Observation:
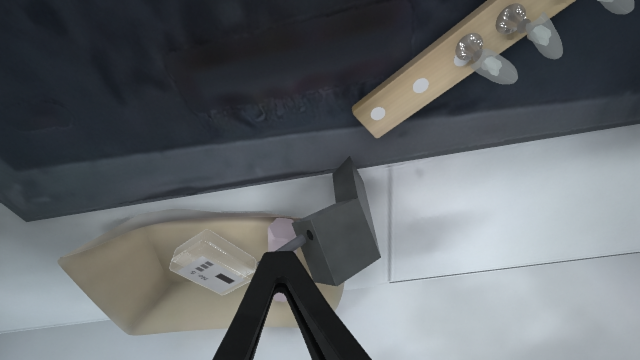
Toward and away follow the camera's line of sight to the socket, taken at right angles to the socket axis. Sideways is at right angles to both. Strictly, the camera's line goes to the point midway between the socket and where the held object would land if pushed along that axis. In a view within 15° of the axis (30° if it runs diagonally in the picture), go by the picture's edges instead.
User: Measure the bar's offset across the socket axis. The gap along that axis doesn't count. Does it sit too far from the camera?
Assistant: Yes.
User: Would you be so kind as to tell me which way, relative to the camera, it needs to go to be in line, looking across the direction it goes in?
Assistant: Toward the camera
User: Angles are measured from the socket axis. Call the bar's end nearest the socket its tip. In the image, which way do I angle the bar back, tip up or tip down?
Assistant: Tip down
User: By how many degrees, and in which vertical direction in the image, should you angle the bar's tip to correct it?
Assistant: 6.5° down
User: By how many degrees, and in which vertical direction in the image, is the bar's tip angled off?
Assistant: 6.5° up
